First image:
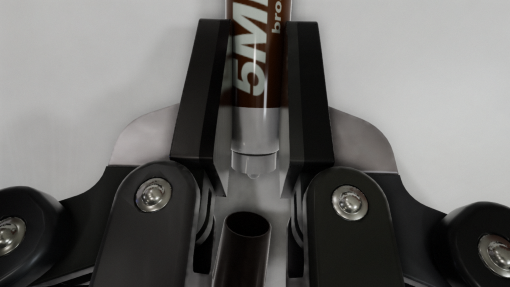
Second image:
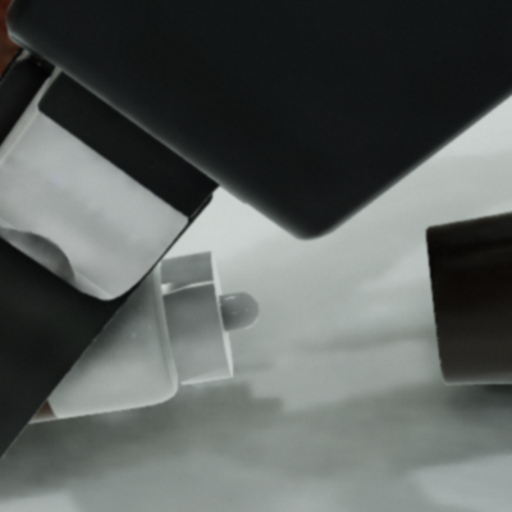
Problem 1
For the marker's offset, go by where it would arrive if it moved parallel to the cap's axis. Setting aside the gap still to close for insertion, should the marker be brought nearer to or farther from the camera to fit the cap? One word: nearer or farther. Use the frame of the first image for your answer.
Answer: farther
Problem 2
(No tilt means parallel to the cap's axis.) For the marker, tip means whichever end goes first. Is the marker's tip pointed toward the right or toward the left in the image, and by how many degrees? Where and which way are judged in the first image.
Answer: Toward the right, 7°
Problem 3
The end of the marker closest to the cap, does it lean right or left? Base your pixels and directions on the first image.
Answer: It leans right.
